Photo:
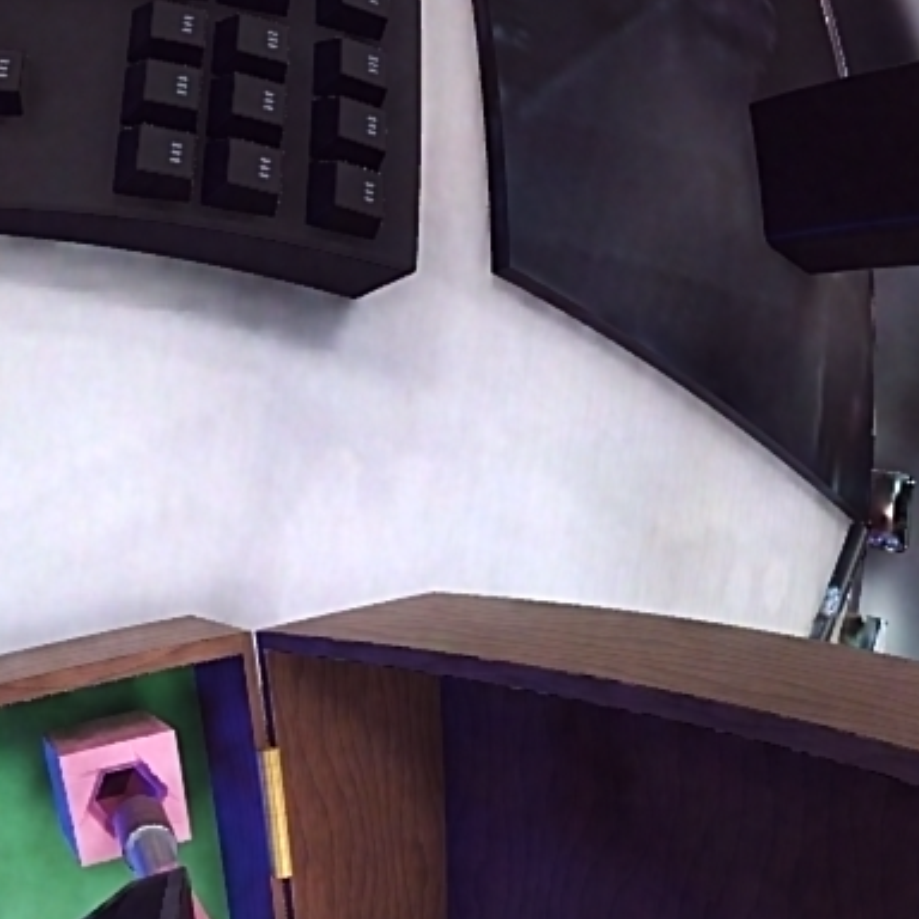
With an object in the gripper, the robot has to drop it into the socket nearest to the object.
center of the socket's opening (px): [127, 799]
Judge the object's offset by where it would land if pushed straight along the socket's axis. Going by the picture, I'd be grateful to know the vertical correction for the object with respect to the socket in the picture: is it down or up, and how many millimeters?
Up, 3 mm
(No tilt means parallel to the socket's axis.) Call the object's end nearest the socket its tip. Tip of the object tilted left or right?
Right
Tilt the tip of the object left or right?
Left
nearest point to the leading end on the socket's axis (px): [133, 806]
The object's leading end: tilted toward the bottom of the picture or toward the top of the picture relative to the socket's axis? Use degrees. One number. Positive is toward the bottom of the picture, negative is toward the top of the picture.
-10
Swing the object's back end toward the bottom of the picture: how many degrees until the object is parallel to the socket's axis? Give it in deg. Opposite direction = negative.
-10
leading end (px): [139, 818]
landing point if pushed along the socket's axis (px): [133, 810]
